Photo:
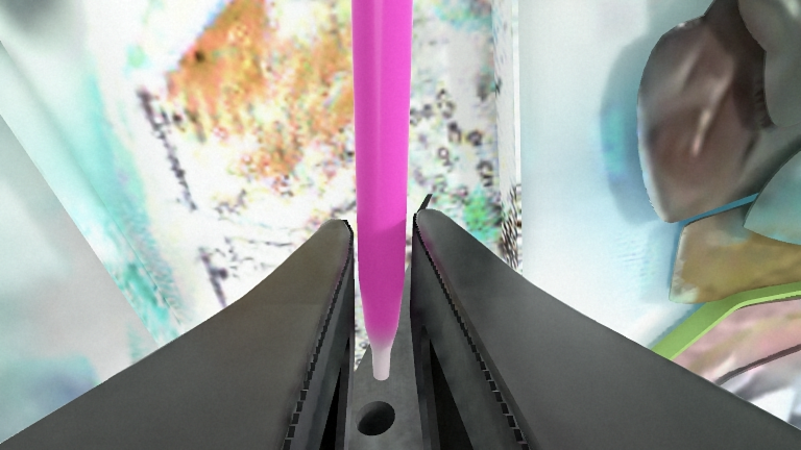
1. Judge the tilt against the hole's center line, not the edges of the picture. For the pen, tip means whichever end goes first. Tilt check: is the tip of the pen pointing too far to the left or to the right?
left
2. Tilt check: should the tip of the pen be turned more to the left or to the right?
right
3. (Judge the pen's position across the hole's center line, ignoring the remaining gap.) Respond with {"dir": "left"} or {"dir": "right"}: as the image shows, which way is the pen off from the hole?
{"dir": "right"}
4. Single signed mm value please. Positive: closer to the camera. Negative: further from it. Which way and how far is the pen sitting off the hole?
-6.0
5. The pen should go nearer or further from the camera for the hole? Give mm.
Nearer, 6.0 mm.
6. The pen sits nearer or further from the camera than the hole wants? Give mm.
Further, 6.0 mm.
